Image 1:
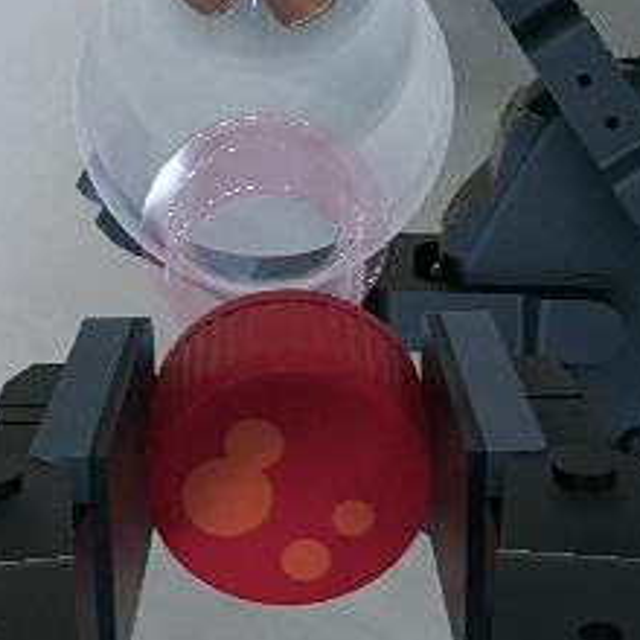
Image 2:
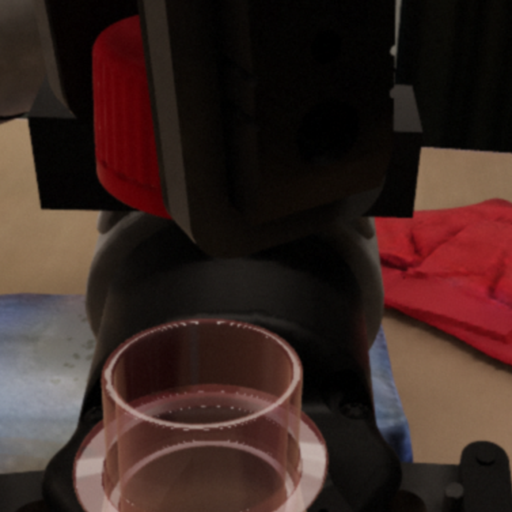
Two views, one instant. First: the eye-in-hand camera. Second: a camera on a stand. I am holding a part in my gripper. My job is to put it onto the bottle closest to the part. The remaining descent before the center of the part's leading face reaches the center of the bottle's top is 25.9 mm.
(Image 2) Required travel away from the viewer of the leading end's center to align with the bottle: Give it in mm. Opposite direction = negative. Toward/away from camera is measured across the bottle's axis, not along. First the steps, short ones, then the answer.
Image 2: leading end at (228, 169), bottle at (204, 368)
Image 1: leading end at (287, 411), bottle at (264, 278)
Let g be the gap along the axis, d the offset away from image 2's camera, and s the offset to the right in image 2
s ≈ 3.2 mm
In image 2 it looks 23.2 mm out along the axis: 0.82 g + 0.57 d - 0.01 s = 23.2
In image 1 it looks 1.7 mm across the axis (right is positive): 0.9 d - 0.44 s = 1.7
Solving: g = 25.9 mm, d = 3.5 mm
=> -3.5
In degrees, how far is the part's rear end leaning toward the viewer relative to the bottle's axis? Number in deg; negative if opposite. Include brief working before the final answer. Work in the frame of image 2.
Leading end at (228, 169)
10 mm back along its center line: (229, 89)
If it were straight, that would be at (227, 88)
The difference has a component of 0.4 px toward the viewer
At about 2.9 px/mm, that's 0.4 / 2.9 = 0.1 mm
Its rear end leans asin(0.1 / 10) = 1° that way, so its leading end points away from the viewer
=> 1
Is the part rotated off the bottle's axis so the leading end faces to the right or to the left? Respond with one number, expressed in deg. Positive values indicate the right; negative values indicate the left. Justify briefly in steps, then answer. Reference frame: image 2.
Leading end at (228, 169)
10 mm back along its center line: (229, 89)
If it were straight, that would be at (227, 88)
The difference has a component of 1.1 px to the right
At about 9.02 px/mm, that's 1.1 / 9.02 = 0.1 mm
Its rear end leans asin(0.1 / 10) = 1° that way, so its leading end points to the left
=> -1
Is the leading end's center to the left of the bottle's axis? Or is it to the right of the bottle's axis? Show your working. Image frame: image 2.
Leading end at (228, 169), bottle at (204, 368)
Gap along the axis ≈ 25.9 mm
Pushed straight on, it lands at (229, 352)
Its miss has a component of 25.3 px to the right
Scale that way ≈ 7.97 px/mm
Offset = 25.3 / 7.97 = 3.2 mm
=> Right
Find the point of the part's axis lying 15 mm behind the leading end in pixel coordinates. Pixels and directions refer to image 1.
(290, 486)
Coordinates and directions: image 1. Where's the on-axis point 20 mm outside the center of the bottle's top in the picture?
(268, 351)
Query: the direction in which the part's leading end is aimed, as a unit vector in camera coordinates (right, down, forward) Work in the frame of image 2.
[-0.12, 0.87, 0.47]
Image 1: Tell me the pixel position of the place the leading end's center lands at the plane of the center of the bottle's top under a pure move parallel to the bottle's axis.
(280, 310)
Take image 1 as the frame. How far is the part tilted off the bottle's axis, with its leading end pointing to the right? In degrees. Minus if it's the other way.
1
